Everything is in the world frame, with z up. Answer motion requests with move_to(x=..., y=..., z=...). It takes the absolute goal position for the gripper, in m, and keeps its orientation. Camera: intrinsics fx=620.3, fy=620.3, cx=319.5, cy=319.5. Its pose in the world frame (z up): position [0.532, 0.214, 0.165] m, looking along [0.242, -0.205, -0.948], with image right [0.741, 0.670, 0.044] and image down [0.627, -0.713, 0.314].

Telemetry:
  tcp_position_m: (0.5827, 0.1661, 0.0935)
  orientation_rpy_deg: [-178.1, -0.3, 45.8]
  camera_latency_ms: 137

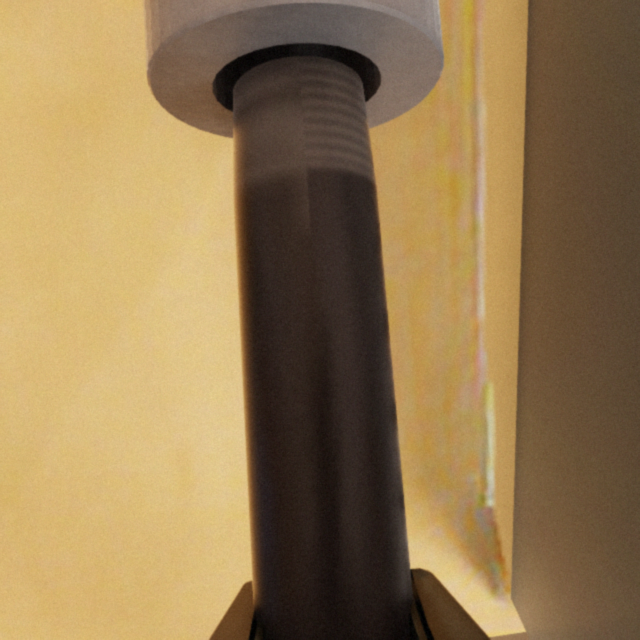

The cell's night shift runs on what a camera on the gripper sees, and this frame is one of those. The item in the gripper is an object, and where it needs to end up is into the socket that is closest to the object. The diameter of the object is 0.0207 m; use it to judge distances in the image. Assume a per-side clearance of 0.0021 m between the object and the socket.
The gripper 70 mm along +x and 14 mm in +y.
move_to(x=0.6527, y=0.1801, z=0.0935)
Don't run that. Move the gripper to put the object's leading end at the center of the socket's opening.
move_to(x=0.5821, y=0.1666, z=0.0932)
